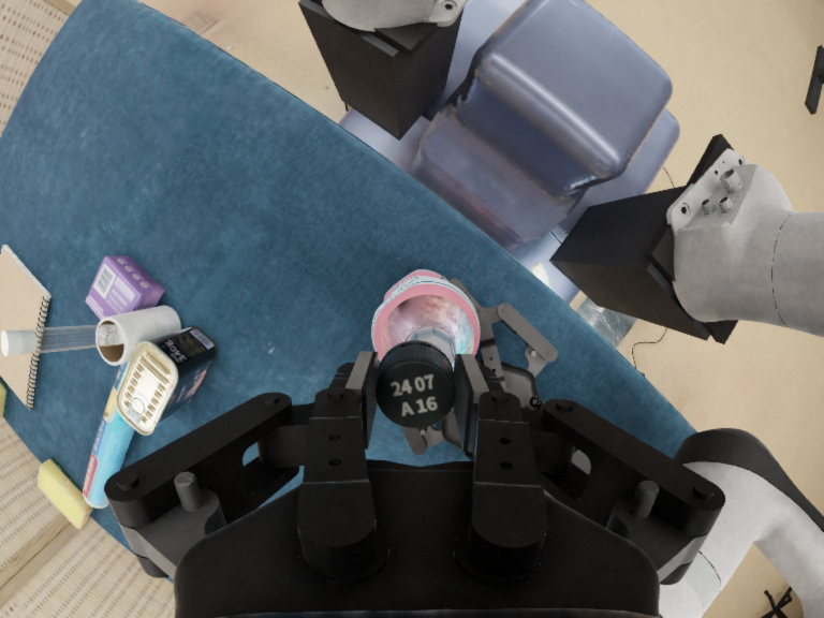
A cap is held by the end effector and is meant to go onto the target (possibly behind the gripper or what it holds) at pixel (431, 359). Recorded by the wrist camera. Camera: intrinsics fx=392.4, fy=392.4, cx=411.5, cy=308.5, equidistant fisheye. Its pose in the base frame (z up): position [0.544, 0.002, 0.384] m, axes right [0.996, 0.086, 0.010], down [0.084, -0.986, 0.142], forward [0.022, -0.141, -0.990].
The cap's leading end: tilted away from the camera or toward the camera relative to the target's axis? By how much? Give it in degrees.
toward, 6.4 deg
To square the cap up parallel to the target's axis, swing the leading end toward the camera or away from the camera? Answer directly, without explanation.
away
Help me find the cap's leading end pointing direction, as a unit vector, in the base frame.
[0.01, 0.12, -0.99]
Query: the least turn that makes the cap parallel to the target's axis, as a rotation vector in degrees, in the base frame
[-7, 0, 0]
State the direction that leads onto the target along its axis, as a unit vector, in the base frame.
[0.00, 0.00, -1.00]
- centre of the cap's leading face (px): [415, 375]
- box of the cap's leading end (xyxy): [378, 339, 453, 408]
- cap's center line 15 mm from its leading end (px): [415, 391]
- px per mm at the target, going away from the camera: 2.0
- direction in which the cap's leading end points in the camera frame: [0.01, -0.26, 0.97]
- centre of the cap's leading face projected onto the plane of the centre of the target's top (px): [414, 359]
